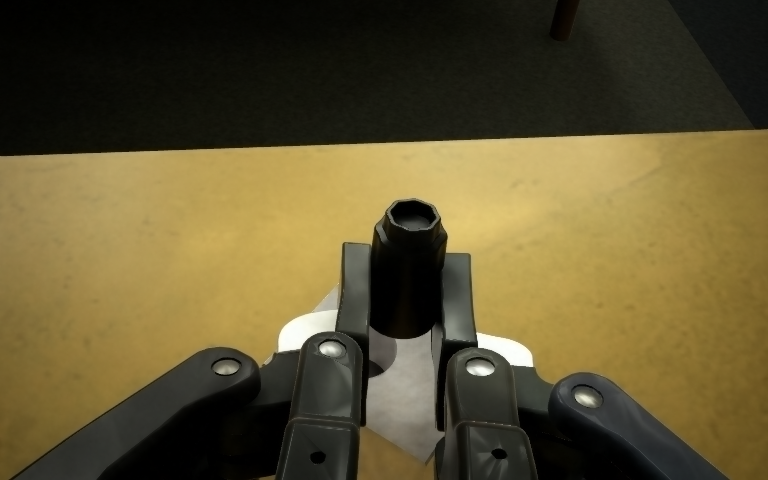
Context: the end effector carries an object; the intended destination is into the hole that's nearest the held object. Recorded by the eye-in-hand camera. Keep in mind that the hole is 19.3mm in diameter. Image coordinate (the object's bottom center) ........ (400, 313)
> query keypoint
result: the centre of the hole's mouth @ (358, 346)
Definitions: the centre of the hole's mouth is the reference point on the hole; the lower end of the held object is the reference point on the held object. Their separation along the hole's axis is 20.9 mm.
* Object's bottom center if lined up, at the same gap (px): (365, 293)
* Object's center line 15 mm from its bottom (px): (406, 264)
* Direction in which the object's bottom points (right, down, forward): [-0.08, 0.76, 0.65]
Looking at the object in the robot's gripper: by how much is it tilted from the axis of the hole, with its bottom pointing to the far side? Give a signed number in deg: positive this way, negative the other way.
-6
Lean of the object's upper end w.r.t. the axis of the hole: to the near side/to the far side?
Far side
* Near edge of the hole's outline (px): (353, 378)
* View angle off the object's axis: 45°
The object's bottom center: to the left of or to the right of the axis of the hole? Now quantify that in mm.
9 mm right
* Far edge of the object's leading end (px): (403, 287)
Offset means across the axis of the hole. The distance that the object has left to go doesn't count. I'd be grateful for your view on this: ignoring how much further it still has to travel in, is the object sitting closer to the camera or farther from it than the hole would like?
closer
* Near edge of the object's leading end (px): (396, 339)
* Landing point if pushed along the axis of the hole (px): (391, 365)
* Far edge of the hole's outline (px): (363, 316)
